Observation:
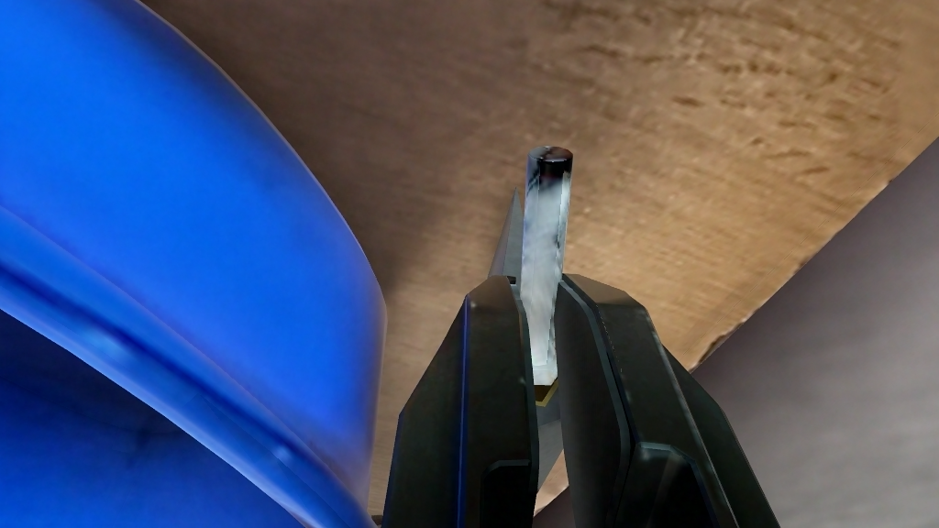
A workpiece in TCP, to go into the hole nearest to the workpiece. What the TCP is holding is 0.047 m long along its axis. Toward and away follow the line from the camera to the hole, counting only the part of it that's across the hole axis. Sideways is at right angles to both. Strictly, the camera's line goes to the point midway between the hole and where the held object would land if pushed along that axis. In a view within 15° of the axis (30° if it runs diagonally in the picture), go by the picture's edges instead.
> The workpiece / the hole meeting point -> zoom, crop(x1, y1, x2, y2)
crop(420, 170, 710, 460)
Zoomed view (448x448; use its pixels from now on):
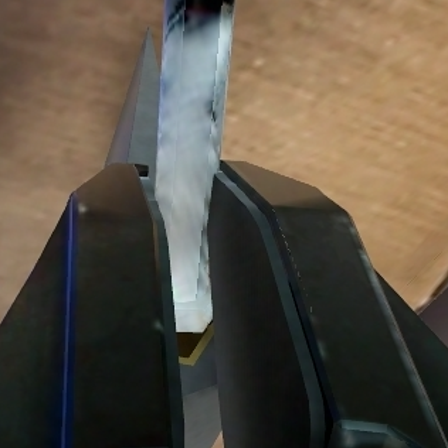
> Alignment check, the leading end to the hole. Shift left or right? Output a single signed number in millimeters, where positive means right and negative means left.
-2.1
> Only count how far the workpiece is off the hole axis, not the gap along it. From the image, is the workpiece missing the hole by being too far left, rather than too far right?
No
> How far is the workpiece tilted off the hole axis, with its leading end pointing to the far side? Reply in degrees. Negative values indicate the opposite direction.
-4
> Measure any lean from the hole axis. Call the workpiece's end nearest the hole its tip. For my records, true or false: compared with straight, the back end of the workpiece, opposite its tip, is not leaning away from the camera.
False
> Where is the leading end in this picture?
[177, 307]
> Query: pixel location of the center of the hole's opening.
[158, 310]
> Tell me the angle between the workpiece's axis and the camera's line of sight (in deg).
49
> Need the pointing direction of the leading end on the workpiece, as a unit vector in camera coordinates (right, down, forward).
[0.00, 0.86, 0.52]
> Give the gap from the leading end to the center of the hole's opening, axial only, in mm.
1.8
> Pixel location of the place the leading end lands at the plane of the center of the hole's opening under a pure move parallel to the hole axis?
[173, 315]
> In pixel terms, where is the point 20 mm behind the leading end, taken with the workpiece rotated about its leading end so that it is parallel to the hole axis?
[224, 202]
